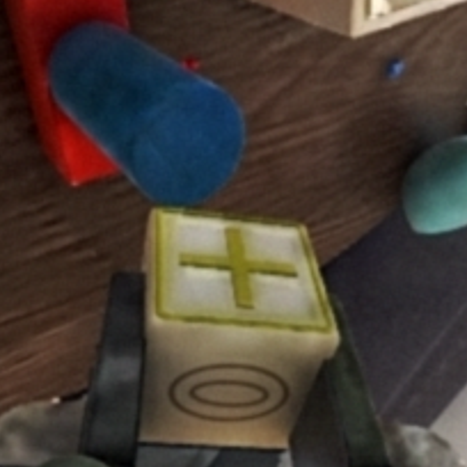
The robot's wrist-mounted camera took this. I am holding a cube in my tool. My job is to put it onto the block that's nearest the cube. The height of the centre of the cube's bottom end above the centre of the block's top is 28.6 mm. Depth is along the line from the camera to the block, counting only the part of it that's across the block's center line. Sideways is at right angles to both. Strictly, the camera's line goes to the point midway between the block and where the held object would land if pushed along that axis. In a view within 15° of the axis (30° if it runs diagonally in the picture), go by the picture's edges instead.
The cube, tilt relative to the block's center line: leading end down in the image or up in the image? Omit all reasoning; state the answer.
Up
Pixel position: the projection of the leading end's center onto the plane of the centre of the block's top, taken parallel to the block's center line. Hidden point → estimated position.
[154, 211]
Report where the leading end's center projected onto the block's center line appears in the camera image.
[261, 204]
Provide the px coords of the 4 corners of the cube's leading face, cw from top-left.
[150, 198], [307, 220], [267, 335], [134, 322]
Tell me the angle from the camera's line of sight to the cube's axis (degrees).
39°
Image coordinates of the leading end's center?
[215, 274]
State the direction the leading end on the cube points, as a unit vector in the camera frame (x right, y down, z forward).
[-0.07, -0.65, 0.76]
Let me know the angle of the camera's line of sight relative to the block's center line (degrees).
36°
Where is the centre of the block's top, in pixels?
[191, 149]
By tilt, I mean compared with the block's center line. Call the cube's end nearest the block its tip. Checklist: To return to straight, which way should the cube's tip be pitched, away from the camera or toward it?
The tip should be pitched 16° toward the camera.
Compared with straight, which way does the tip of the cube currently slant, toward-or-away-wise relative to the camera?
Away from the camera
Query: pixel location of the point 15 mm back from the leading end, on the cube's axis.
[219, 327]
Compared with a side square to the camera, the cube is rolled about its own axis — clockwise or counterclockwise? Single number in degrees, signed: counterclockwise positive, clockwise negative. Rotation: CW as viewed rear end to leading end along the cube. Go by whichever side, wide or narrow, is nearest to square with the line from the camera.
-14
